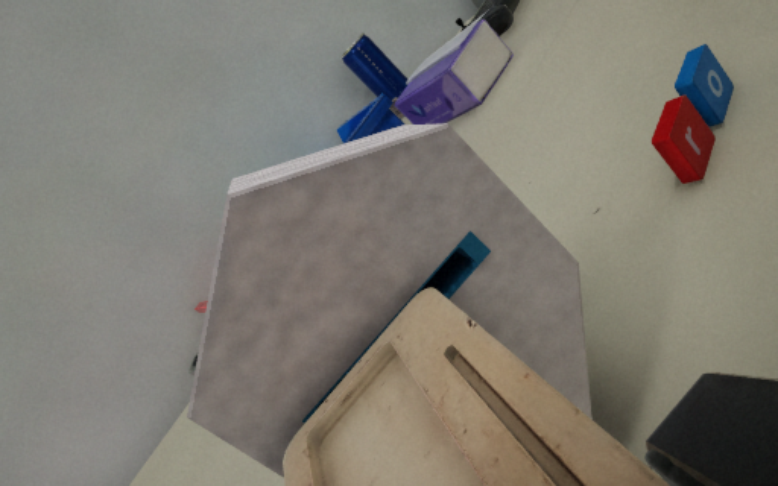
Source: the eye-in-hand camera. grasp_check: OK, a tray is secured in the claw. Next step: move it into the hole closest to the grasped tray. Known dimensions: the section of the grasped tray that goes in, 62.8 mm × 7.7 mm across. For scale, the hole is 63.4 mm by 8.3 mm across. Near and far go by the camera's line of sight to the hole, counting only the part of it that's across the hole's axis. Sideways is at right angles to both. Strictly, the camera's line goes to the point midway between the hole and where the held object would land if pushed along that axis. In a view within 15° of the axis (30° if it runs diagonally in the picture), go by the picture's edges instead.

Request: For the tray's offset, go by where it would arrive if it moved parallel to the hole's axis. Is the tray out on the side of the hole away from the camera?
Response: Yes
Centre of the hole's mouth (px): (397, 335)

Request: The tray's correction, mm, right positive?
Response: 13.9 mm

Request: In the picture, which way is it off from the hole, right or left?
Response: left
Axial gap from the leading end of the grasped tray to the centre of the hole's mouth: 4.9 mm
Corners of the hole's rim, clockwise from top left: (459, 246), (477, 263), (336, 423), (316, 408)
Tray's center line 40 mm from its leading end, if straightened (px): (404, 457)
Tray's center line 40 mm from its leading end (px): (401, 455)
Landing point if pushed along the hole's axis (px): (360, 365)

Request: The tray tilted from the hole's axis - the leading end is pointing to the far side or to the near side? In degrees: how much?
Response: Far side, 1 deg
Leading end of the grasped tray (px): (364, 372)
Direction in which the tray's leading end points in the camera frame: [-0.24, -0.19, 0.95]
